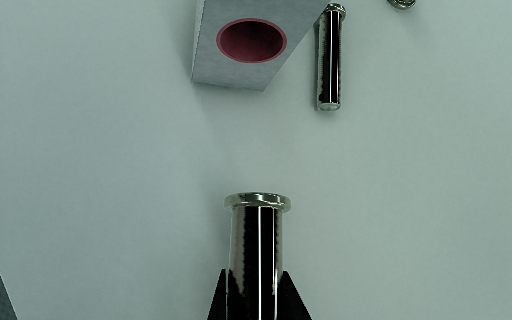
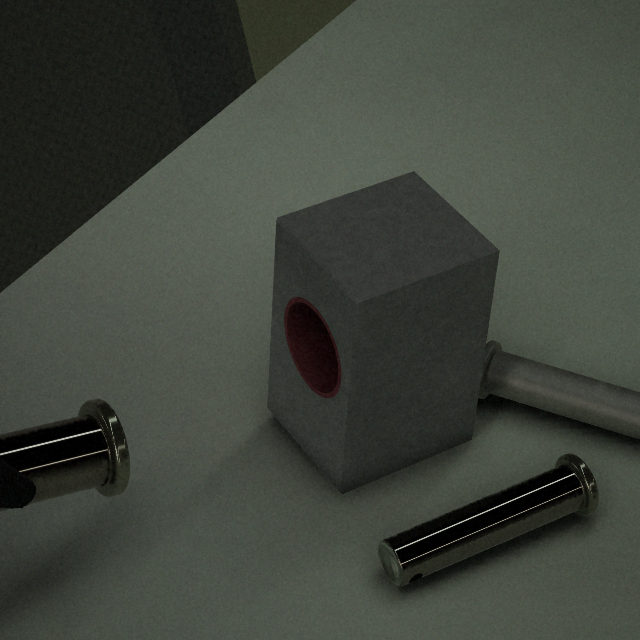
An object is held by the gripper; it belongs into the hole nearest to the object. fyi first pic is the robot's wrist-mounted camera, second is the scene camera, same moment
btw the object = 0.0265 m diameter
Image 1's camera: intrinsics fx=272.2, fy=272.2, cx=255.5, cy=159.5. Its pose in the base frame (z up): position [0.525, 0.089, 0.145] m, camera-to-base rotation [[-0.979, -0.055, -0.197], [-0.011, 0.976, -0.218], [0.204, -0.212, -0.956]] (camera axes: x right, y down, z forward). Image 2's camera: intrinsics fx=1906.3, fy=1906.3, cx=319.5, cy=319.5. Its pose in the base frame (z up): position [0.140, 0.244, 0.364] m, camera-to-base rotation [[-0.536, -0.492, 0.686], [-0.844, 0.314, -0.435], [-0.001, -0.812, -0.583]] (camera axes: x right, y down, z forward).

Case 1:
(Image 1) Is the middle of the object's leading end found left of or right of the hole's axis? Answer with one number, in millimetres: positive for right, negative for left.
3

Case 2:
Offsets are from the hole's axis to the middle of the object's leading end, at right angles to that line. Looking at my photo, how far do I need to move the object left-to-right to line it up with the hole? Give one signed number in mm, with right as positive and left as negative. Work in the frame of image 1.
-3 mm

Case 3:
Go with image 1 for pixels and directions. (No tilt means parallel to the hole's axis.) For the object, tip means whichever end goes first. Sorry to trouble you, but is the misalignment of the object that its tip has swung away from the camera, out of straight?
Yes

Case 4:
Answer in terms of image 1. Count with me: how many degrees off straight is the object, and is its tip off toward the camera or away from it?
7 degrees, away from the camera.

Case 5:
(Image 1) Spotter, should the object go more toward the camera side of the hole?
Yes
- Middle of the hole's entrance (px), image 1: x=251, y=43
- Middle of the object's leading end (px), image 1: x=257, y=199
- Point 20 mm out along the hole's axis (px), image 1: x=250, y=86
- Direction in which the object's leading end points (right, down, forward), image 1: [0.03, -0.94, 0.34]
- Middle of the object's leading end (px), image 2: x=110, y=446
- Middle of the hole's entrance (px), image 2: x=312, y=347
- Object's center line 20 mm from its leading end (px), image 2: x=40, y=463
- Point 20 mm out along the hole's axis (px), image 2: x=251, y=370
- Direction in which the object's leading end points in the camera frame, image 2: [0.86, -0.19, 0.47]
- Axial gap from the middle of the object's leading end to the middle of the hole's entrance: 66 mm
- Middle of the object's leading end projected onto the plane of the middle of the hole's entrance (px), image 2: x=319, y=365
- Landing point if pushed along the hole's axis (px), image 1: x=258, y=50

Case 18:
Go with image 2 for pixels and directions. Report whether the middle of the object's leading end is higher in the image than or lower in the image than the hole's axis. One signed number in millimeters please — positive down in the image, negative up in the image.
6

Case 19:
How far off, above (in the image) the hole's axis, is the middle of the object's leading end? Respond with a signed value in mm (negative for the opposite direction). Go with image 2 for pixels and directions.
-6
